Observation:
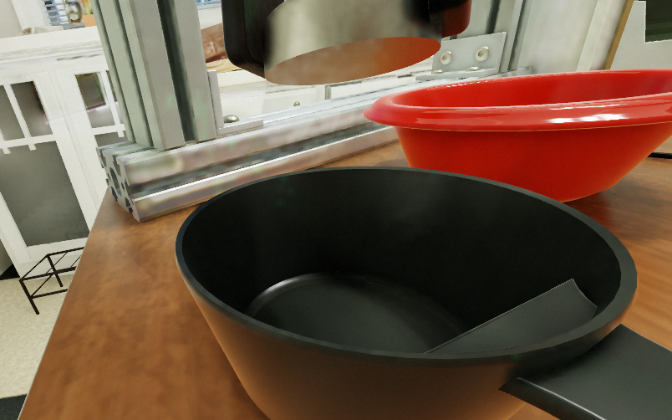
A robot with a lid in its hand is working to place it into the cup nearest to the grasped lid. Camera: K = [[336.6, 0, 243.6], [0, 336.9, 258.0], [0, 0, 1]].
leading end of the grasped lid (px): (346, 66)
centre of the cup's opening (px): (353, 217)
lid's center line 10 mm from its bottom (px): (345, 16)
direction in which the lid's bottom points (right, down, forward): [0.10, 0.95, 0.28]
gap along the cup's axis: 3.02 cm
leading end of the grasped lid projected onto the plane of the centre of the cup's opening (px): (343, 192)
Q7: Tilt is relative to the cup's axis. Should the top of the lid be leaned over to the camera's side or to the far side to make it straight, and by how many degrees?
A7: To the camera's side, 12.2 degrees.
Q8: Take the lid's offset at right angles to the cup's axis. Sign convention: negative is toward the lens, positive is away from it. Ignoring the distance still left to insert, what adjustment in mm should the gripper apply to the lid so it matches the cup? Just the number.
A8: -17.6
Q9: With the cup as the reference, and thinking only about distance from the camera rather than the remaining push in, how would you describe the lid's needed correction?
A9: Closer to the camera
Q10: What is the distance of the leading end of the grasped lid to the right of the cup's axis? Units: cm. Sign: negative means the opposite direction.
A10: -0.24
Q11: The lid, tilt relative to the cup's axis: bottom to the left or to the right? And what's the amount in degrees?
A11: right, 1.9°
